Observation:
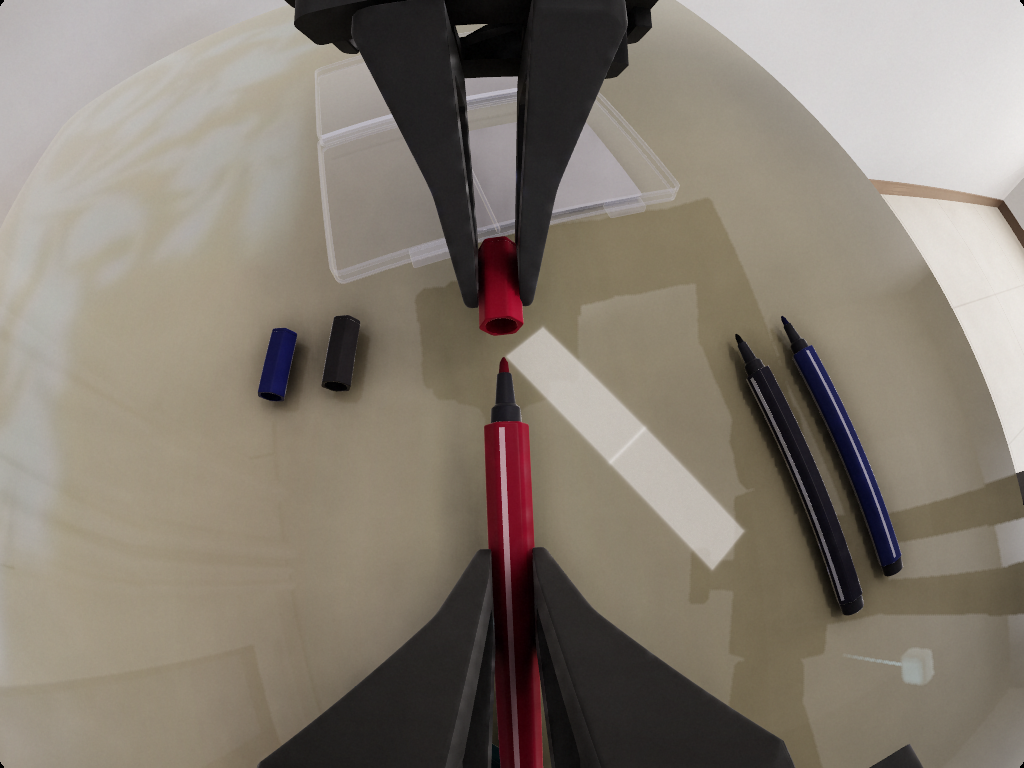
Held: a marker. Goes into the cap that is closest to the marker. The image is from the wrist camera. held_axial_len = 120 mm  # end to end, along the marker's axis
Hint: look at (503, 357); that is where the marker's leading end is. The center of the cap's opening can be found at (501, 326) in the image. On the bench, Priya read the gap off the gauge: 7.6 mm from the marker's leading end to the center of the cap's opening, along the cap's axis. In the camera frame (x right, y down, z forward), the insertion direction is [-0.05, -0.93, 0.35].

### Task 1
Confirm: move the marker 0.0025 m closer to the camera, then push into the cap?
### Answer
No. Tilt the marker's tail end 5.6° closer to the camera, pivoting on its leading end. Then make that move, and push it straight in.
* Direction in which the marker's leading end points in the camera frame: [-0.04, -0.96, 0.26]
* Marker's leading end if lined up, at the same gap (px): (502, 353)
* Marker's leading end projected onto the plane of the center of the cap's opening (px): (502, 330)
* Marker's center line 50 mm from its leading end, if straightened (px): (513, 558)
